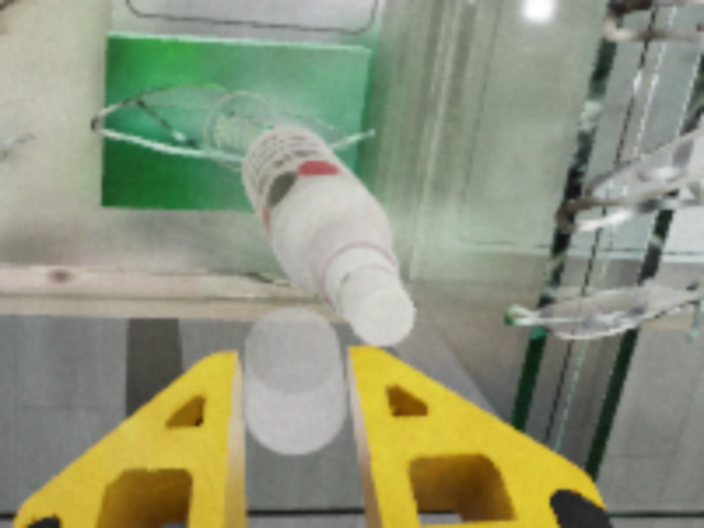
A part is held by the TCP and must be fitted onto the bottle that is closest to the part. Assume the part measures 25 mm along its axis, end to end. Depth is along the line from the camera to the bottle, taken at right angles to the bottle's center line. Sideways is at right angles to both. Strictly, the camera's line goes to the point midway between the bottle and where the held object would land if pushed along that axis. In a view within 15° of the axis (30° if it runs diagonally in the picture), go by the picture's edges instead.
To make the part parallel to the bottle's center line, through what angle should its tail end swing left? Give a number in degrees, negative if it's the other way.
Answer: -5
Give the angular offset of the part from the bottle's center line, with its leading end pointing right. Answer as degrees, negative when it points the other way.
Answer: 5
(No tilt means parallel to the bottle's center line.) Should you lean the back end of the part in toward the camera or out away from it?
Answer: away
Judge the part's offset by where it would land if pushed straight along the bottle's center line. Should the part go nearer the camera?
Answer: No
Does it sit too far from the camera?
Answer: No.
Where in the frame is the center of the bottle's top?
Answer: (385, 320)
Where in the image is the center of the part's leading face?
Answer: (292, 351)
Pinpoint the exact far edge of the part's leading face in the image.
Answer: (311, 390)
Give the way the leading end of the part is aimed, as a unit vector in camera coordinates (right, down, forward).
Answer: [0.02, -0.25, 0.97]
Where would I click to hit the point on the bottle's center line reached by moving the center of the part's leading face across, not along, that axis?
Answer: (409, 358)
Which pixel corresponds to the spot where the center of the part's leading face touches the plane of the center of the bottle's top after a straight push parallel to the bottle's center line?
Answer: (278, 313)
